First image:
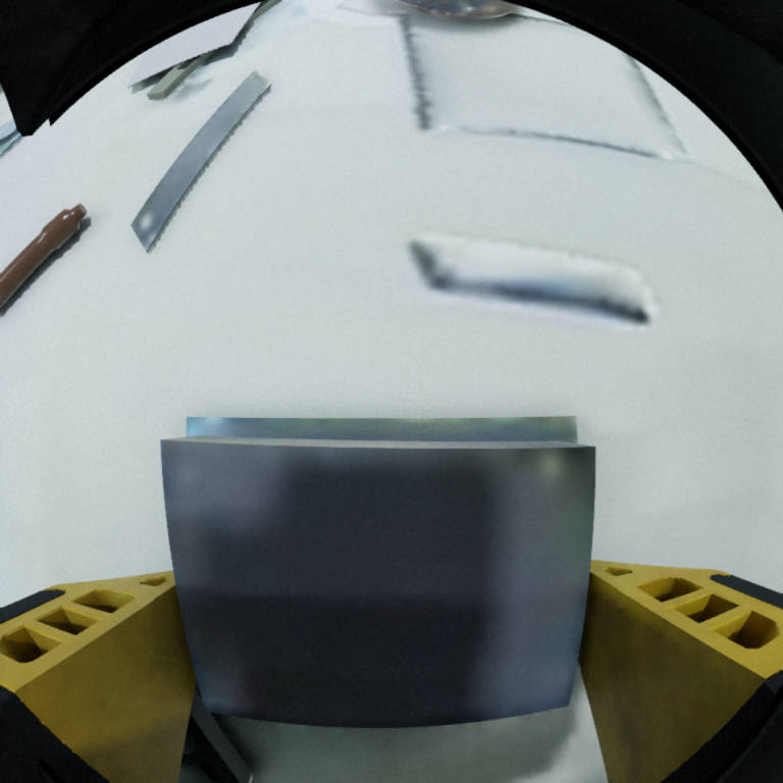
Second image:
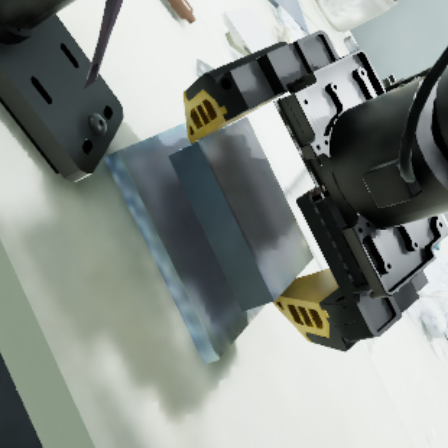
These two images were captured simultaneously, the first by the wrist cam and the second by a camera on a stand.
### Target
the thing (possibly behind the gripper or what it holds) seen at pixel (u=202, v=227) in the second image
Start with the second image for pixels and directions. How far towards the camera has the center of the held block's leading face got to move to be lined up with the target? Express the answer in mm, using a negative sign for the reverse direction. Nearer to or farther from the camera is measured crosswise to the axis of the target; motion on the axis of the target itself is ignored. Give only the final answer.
+9.2

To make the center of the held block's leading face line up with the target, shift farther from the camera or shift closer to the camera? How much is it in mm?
9.2 mm closer

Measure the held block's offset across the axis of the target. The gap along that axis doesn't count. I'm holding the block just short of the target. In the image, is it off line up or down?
up

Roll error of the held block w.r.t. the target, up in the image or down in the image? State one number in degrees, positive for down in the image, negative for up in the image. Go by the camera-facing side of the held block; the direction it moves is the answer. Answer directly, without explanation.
0

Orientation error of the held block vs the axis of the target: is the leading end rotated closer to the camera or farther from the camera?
Farther

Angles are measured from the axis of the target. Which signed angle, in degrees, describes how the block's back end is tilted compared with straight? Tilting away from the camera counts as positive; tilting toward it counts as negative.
-4°

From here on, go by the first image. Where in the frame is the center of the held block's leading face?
(381, 574)

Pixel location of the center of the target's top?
(383, 587)

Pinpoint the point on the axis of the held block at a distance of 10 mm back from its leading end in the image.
(381, 590)

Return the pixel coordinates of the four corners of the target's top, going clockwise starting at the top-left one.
(186, 416), (577, 411), (561, 700), (212, 704)

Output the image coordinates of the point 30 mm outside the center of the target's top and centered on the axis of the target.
(382, 633)

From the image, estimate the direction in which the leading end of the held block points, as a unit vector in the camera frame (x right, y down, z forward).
[-0.02, 0.05, 1.00]

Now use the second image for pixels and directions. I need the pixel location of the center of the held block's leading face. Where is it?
(230, 214)

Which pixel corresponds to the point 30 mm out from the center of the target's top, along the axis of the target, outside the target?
(248, 208)

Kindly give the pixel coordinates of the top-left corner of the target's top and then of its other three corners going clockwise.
(115, 149), (189, 119), (276, 293), (219, 361)

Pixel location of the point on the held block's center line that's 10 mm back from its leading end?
(244, 208)

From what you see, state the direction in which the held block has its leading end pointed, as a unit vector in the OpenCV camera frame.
[-0.74, 0.39, 0.55]

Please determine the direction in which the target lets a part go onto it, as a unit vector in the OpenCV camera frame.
[-0.77, 0.41, 0.49]

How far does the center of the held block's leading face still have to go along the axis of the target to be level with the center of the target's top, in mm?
14.6 mm

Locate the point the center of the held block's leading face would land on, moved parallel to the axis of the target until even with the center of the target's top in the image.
(208, 223)

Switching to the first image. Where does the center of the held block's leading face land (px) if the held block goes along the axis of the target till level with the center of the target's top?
(382, 558)

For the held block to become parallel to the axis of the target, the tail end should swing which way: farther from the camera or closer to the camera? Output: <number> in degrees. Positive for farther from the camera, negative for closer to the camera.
-4

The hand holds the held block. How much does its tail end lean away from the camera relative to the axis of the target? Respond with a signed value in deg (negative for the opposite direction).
+4
